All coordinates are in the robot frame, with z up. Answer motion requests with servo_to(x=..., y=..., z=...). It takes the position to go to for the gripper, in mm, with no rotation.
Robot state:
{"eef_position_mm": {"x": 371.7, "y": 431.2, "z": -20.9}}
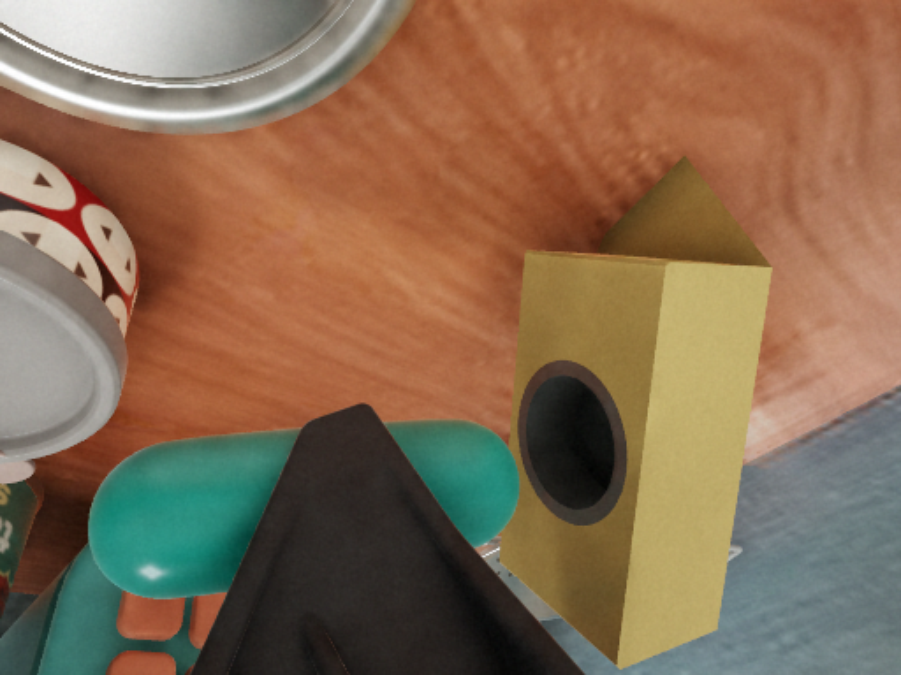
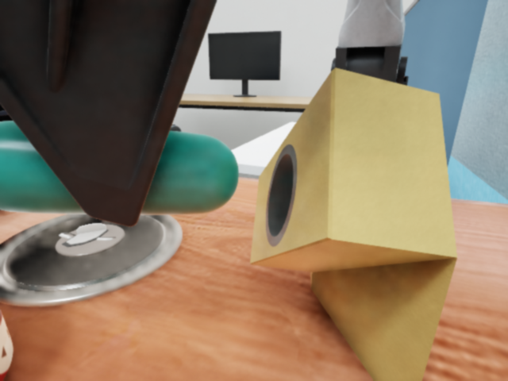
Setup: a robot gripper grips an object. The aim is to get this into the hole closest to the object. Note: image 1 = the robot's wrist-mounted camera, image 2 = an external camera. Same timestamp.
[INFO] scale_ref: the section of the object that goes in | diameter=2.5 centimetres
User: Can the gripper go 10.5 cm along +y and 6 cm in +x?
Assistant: servo_to(x=431.7, y=536.2, z=-20.9)
